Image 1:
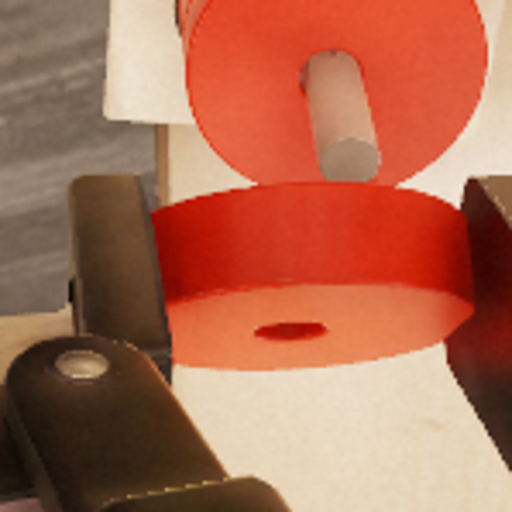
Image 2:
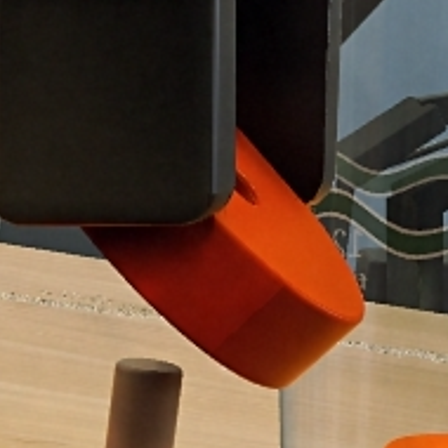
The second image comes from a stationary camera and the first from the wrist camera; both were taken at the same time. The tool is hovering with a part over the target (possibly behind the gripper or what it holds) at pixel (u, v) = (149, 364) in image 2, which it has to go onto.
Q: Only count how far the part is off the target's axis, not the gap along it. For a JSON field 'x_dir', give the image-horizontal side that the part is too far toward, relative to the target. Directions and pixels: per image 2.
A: left
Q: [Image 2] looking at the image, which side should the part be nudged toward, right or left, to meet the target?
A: right
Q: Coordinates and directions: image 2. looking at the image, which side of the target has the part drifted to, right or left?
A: left
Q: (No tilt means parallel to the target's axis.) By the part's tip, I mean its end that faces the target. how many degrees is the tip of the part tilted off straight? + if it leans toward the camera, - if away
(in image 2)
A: -8.3°
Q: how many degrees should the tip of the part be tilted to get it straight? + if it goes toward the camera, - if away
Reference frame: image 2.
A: +8.3°
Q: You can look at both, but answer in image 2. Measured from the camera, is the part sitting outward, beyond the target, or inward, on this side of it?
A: Inward
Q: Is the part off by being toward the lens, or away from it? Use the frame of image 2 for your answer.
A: Toward the lens, 8 mm.
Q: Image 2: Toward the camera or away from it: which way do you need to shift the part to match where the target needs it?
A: Away
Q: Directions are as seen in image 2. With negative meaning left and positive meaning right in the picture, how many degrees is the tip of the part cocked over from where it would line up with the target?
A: -38.8°
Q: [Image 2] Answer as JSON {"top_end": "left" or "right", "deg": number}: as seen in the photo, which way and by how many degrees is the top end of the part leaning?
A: {"top_end": "right", "deg": 38.8}
